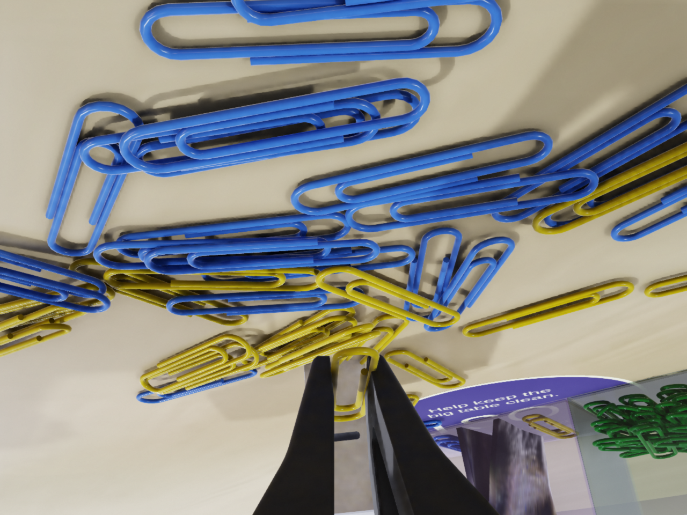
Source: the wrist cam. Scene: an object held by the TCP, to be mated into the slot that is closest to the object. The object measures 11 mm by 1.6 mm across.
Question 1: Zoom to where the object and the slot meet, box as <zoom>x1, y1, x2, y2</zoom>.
<zoom>290, 360, 420, 490</zoom>
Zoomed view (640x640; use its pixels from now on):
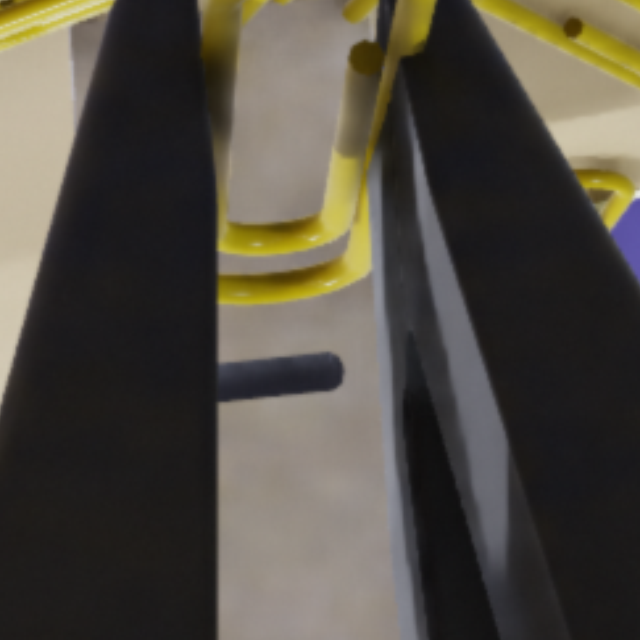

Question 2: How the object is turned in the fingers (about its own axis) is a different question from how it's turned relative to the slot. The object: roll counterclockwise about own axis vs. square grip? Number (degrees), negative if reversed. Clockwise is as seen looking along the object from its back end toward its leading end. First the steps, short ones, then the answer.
Across its leading end, its midline runs from (195, 297) to (335, 285)
Square in the fingers, that would run from (195, 294) to (335, 288)
So it's rolled about 2° counterclockwise
Final answer: 2

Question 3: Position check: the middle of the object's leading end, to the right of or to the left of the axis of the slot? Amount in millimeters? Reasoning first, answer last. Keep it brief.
Leading end at (265, 291), slot at (252, 379)
Gap along the axis ≈ 40.0 mm
Pushed straight in, it lands at (298, 453)
Its miss has a component of 45.6 px right
Scale that way ≈ 15.68 px/mm
Offset = 45.6 / 15.68 = 2.9 mm
Final answer: Right, 2.9 mm

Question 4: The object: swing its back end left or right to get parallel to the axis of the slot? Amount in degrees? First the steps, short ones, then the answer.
Leading end at (265, 291)
30 mm back along its center line: (286, 115)
If it were straight, that would be at (230, 116)
The difference has a component of 56.8 px right
At about 22.8 px/mm, that's 56.8 / 22.8 = 2.5 mm
Its back end leans asin(2.5 / 30) = 5° that way, so its leading end points left
Final answer: Left, 5°

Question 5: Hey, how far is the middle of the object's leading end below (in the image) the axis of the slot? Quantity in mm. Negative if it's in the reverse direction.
4.7

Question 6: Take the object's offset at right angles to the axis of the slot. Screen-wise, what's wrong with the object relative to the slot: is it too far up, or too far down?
It's too far down on the screen.

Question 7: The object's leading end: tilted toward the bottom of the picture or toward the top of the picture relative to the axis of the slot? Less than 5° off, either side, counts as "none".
none

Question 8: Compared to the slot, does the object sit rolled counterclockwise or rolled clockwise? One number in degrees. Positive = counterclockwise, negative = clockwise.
0

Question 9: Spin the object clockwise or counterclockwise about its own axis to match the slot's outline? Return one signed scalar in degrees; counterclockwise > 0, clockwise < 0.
0
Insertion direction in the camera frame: [0.05, 0.48, 0.88]
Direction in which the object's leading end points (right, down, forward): [-0.03, 0.48, 0.88]
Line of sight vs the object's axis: 15°
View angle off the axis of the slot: 13°
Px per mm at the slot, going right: 15.6
